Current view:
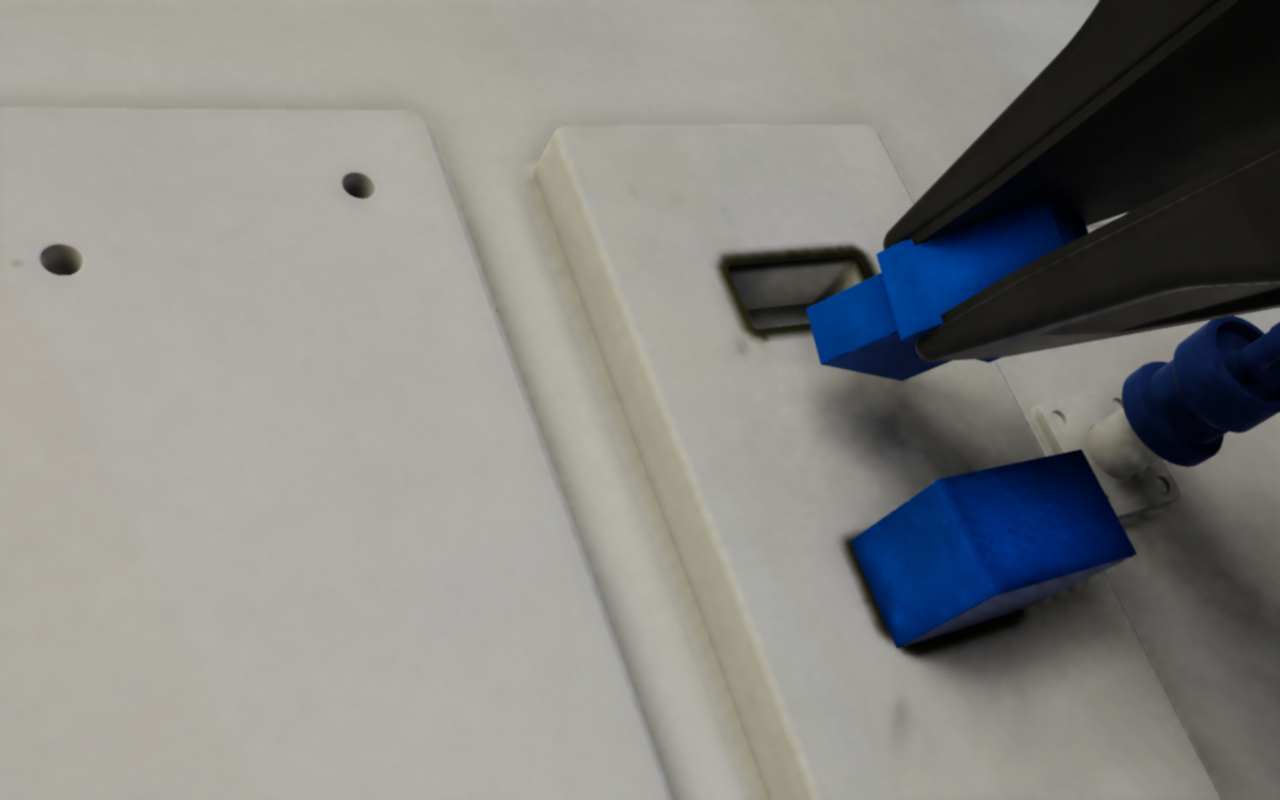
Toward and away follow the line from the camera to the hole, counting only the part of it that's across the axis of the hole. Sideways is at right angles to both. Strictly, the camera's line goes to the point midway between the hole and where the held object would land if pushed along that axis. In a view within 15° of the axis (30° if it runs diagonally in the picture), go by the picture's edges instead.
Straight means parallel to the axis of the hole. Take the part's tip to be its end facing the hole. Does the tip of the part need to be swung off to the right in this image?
Yes.
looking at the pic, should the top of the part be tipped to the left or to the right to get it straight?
left
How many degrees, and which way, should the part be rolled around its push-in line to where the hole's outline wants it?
3° counterclockwise.
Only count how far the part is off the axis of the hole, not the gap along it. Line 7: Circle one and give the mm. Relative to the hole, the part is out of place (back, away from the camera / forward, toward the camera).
Forward, toward the camera, 9.9 mm
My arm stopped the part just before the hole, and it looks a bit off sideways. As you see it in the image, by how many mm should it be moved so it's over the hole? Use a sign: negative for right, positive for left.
+8.3 mm
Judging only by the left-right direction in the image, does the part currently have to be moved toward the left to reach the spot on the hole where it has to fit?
Yes
